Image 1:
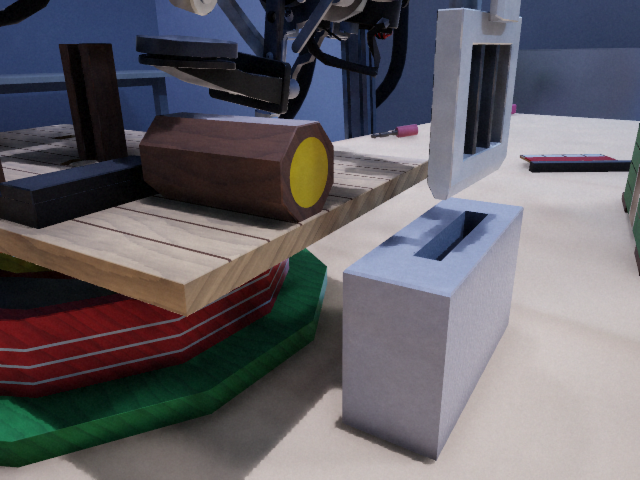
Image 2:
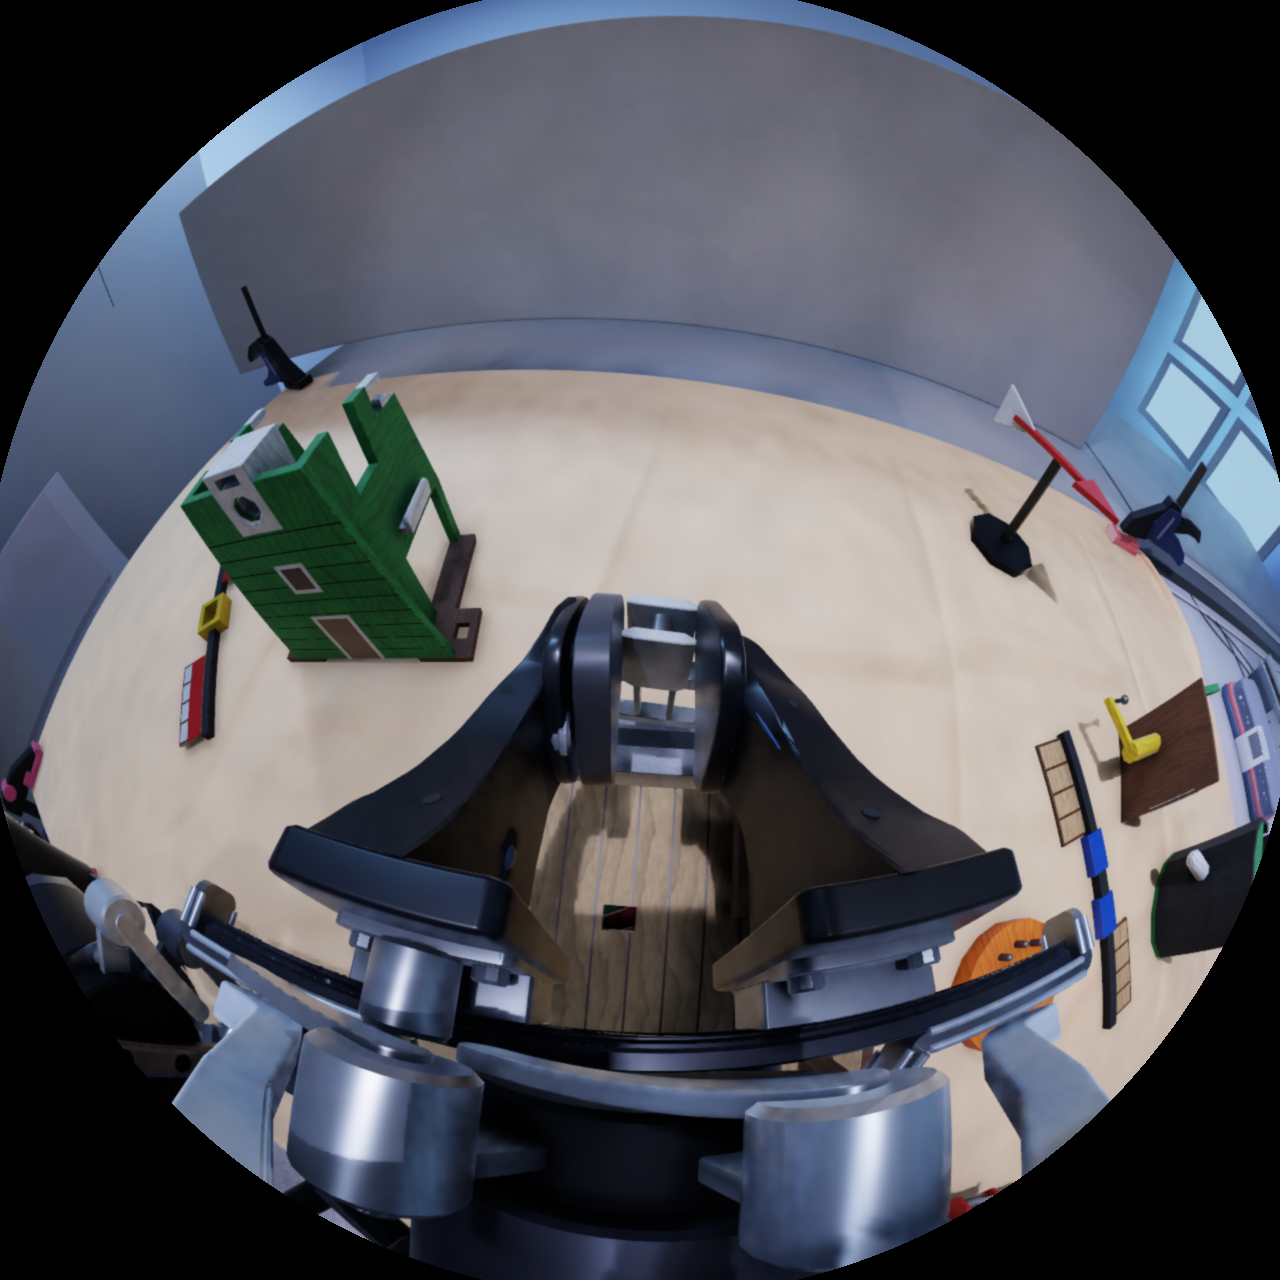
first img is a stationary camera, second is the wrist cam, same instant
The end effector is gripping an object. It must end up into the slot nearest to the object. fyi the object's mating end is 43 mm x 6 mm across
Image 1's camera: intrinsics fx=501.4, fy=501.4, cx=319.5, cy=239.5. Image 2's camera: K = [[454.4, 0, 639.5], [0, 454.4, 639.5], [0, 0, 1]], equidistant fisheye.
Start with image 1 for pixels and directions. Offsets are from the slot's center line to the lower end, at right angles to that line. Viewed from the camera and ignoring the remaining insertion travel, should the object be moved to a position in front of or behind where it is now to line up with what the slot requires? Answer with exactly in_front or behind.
in_front

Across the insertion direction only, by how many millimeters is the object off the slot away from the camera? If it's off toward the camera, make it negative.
+1.2 mm

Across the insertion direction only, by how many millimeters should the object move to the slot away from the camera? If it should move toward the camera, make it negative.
-1.2 mm

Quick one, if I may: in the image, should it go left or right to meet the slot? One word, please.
left

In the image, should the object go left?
Yes
